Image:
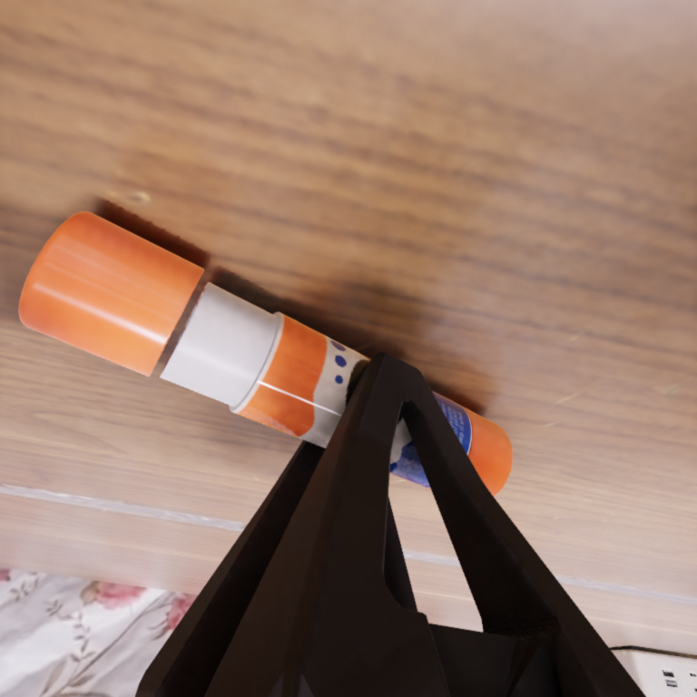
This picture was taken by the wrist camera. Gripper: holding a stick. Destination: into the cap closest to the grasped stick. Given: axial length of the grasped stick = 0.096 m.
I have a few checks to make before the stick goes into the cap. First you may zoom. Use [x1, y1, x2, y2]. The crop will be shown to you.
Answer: [20, 90, 390, 460]
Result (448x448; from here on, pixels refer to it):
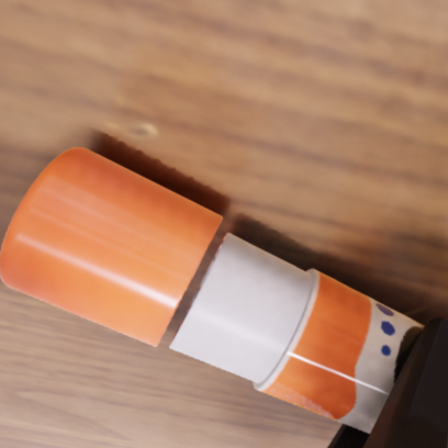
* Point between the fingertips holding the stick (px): (422, 360)
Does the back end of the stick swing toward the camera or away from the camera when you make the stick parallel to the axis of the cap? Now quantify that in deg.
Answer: 0°
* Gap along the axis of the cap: 1.9 mm
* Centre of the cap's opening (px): (190, 280)
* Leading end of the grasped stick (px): (198, 288)
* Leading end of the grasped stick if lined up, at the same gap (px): (200, 285)
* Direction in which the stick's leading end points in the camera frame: [-0.82, -0.42, -0.38]
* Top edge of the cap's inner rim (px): (221, 221)
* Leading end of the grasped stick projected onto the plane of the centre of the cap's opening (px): (188, 284)
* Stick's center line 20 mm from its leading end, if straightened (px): (294, 331)
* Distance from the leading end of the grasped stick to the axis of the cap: 0.8 mm
